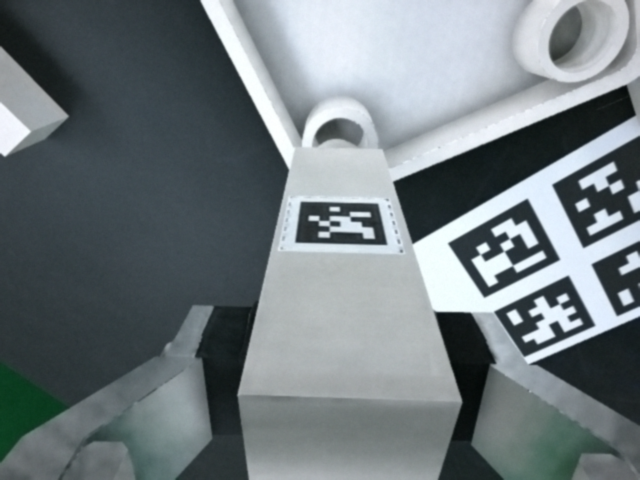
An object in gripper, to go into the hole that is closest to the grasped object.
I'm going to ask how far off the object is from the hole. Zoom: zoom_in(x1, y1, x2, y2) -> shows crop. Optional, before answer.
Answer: zoom_in(210, 110, 410, 310)
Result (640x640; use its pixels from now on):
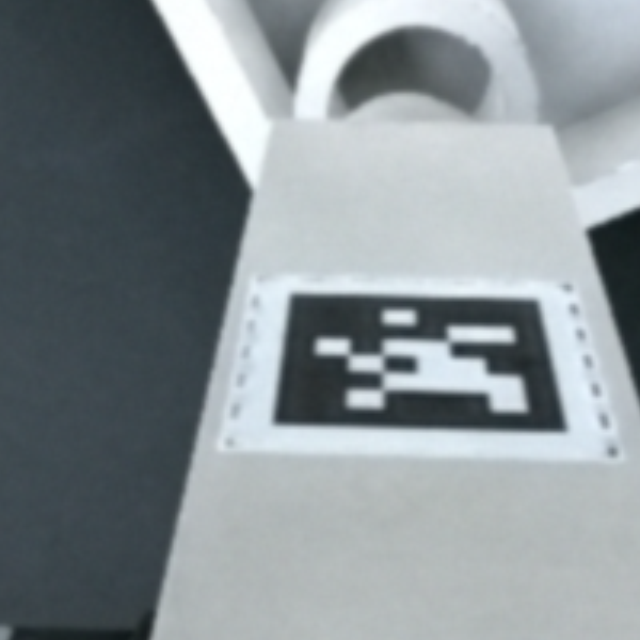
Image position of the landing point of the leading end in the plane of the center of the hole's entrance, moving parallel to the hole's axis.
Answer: (402, 142)
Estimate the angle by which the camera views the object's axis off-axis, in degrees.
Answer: 21°
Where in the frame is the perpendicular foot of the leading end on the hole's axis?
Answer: (417, 141)
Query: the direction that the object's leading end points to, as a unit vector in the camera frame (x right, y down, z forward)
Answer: [0.02, -0.53, 0.85]
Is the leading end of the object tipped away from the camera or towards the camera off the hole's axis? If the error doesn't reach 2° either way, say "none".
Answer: towards
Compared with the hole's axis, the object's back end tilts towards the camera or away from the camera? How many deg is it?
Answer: away, 2°
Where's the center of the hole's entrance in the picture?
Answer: (416, 118)
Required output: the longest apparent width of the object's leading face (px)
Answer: 156 px
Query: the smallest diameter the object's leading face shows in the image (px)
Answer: 147 px
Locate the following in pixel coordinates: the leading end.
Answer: (403, 166)
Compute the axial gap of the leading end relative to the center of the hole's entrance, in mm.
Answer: 10.4 mm
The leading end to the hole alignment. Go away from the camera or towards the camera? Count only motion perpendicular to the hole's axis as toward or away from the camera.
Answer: towards
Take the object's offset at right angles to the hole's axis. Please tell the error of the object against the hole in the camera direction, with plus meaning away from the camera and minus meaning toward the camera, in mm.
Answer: +3.2 mm
